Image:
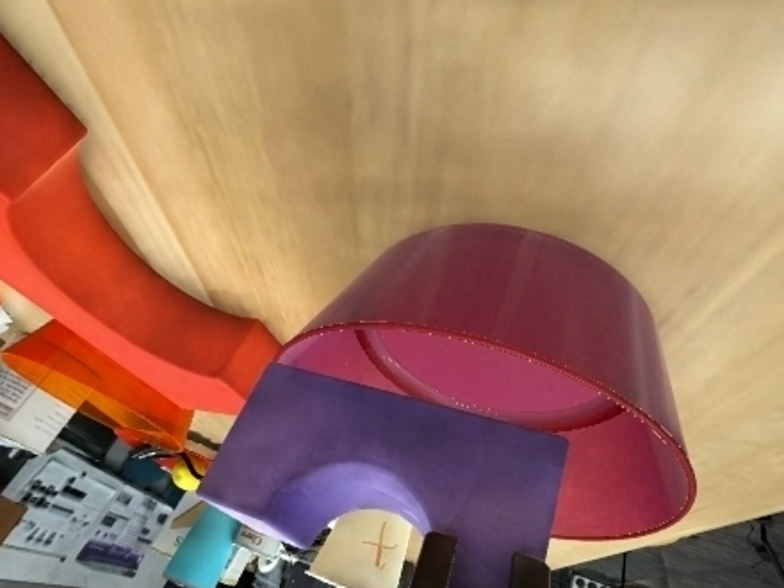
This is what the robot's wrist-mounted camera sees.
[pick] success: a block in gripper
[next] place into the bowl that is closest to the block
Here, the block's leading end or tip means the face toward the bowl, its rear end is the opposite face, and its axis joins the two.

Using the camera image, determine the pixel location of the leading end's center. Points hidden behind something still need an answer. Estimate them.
[409, 428]

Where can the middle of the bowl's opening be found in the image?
[449, 461]

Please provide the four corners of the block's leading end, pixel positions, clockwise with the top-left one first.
[268, 358], [573, 435], [535, 490], [307, 423]

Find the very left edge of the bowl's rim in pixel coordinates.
[277, 397]

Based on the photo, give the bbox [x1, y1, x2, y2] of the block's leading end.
[268, 358, 573, 490]

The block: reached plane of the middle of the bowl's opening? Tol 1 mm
yes

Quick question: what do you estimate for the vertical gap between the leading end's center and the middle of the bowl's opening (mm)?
1 mm

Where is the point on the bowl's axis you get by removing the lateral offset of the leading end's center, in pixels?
[448, 463]

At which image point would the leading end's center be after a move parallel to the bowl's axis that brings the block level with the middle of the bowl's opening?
[410, 425]

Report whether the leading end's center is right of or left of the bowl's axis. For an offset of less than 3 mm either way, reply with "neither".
left

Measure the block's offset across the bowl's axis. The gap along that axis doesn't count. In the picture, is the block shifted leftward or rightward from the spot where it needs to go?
It's shifted leftward.

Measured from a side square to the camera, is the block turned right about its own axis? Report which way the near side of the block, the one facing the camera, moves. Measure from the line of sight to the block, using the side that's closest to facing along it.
no

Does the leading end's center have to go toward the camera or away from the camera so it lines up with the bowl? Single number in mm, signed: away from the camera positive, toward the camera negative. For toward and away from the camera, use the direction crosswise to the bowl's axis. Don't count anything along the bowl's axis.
15

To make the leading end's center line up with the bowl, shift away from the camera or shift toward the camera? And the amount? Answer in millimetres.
away, 15 mm

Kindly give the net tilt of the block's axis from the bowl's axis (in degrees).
1°

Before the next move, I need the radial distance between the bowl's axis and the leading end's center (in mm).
20 mm
